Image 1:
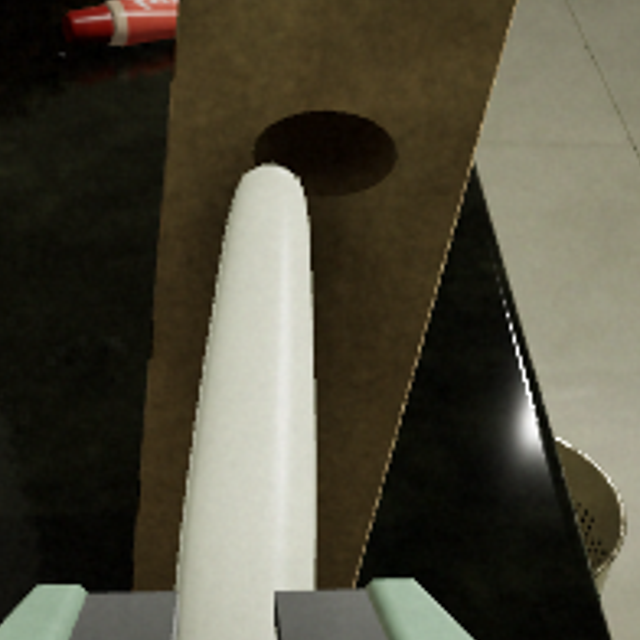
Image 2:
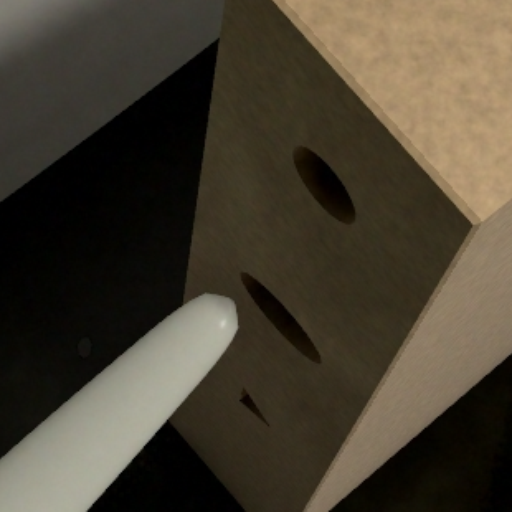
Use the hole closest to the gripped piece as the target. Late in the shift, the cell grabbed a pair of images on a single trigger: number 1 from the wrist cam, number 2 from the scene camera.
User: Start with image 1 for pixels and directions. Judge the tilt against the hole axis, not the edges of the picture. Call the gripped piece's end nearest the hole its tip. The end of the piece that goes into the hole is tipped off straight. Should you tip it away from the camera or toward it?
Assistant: away
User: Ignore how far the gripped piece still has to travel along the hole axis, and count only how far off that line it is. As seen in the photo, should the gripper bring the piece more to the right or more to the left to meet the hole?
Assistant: It should bring it more to the right.
